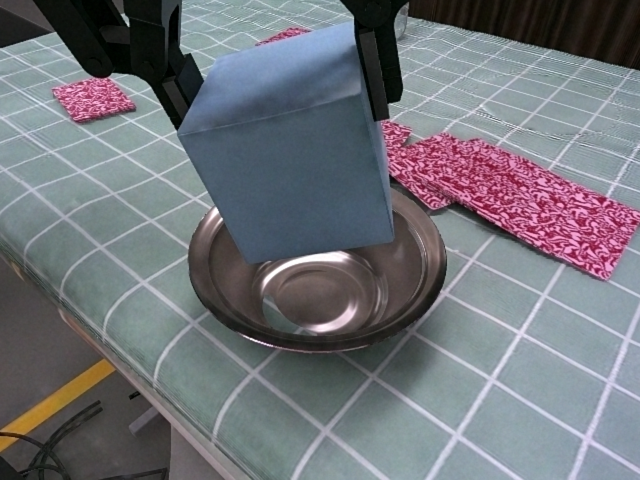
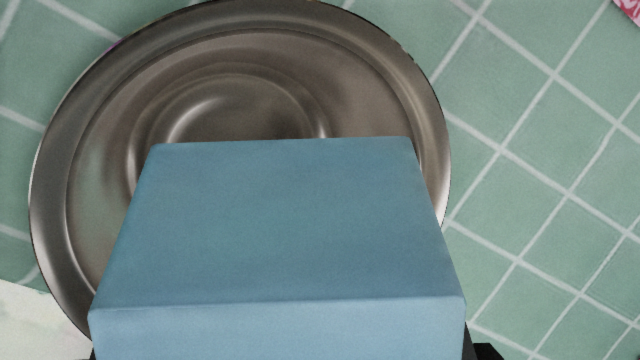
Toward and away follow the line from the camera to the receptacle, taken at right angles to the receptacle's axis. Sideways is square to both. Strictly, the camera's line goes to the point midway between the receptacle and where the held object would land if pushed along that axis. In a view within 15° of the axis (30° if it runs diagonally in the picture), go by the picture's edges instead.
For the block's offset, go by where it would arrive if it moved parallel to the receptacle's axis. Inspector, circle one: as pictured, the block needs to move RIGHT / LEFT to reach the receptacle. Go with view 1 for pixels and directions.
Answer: Left
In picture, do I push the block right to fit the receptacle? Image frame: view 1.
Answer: No
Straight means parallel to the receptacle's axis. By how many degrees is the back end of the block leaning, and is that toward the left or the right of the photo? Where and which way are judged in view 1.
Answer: 15.8°, toward the left.
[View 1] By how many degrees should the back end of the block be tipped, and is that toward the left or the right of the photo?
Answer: 15.8°, toward the right.
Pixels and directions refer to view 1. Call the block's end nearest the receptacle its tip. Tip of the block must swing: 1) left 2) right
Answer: 1
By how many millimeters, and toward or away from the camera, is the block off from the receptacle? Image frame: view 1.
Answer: 1 mm away from the camera.
